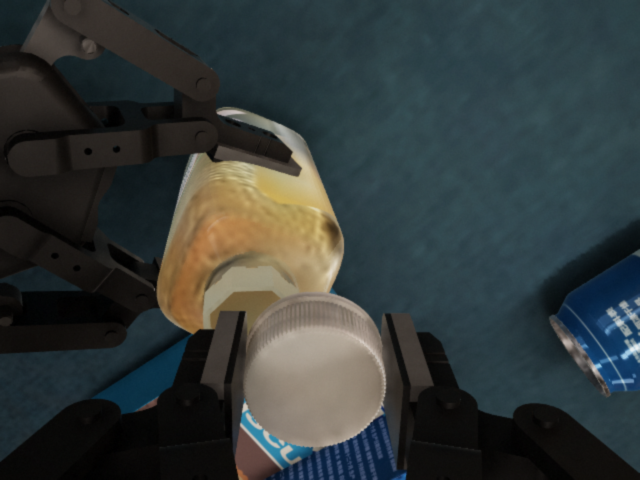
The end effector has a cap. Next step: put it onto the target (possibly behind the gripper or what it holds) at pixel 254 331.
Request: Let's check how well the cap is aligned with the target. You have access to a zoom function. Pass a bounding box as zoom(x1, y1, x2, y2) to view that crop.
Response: zoom(100, 180, 400, 480)
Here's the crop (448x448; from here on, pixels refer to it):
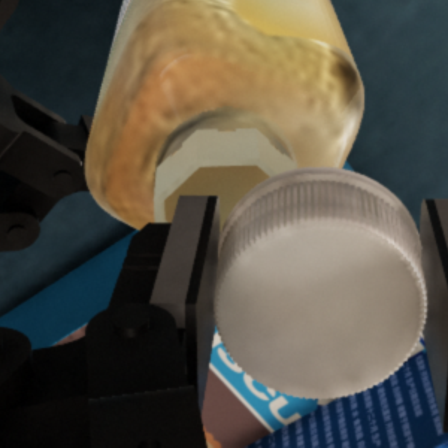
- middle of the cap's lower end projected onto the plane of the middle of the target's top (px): (307, 205)
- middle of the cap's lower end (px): (319, 258)
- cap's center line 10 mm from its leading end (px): (320, 288)
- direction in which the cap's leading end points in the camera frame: [-0.03, -0.36, 0.93]
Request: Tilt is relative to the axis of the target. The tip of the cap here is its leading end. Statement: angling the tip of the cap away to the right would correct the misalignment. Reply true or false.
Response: false
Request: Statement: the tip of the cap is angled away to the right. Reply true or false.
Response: true
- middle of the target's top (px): (230, 225)
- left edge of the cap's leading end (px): (217, 268)
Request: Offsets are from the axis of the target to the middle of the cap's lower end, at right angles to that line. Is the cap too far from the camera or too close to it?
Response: Too close to the camera, by 2 mm.
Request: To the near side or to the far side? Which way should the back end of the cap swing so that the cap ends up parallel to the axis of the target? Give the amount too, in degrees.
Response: 2 deg to the far side
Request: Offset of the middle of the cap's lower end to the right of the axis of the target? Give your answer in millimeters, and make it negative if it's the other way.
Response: +16
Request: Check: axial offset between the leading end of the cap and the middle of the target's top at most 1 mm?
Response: no
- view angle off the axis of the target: 29 deg
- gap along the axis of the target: 20 mm
